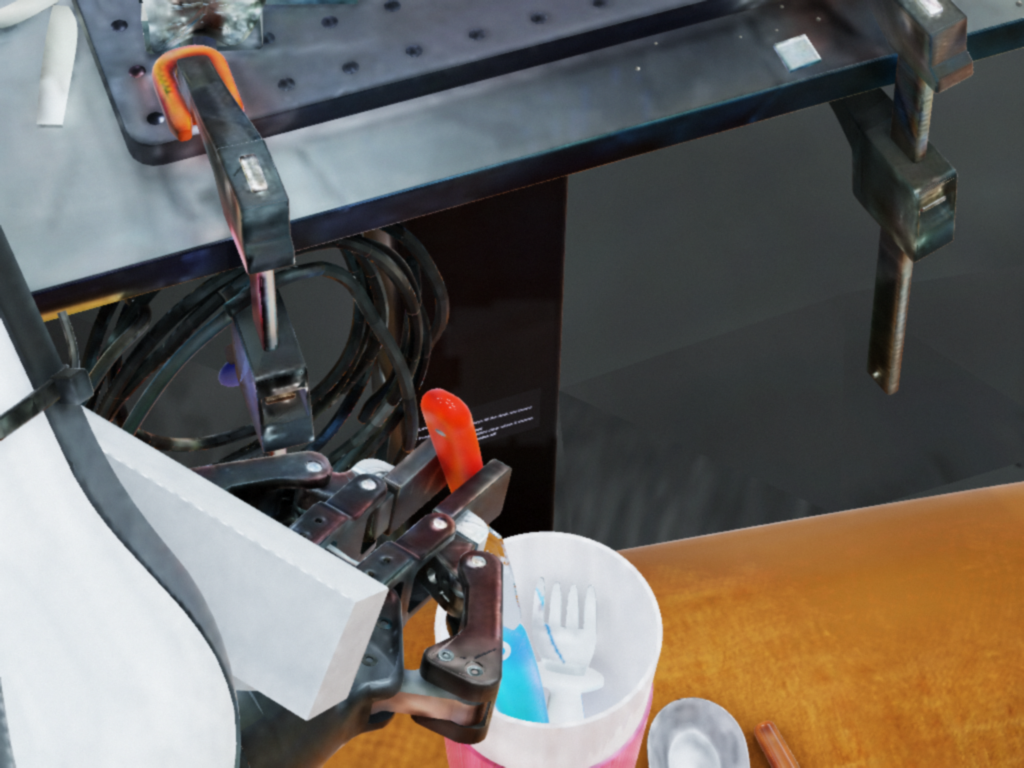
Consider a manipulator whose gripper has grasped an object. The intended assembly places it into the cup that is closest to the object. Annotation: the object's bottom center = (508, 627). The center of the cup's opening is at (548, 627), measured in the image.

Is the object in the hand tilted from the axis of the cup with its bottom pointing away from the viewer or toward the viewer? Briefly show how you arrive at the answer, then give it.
Bottom at (508, 627)
50 mm back along its center line: (494, 581)
If it were straight, that would be at (509, 558)
The difference has a component of 22.2 px toward the viewer
At about 2.29 px/mm, that's 22.2 / 2.29 = 9.7 mm
Its top leans asin(9.7 / 50) = 11° that way, so its bottom points away from the viewer
=> Away
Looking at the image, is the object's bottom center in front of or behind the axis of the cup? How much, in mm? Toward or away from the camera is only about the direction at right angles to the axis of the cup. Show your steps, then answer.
Bottom at (508, 627), cup at (548, 627)
Gap along the axis ≈ 7.7 mm
Pushed straight in, it lands at (508, 637)
Its miss has a component of 11.2 px toward the viewer
Scale that way ≈ 2.21 px/mm
Offset = 11.2 / 2.21 = 5.1 mm
=> In front, 5.1 mm
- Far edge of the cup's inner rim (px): (550, 536)
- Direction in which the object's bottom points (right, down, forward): [0.10, 0.42, 0.90]
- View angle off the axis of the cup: 31 degrees
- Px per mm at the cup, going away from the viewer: 2.2
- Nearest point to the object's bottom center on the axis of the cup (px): (549, 617)
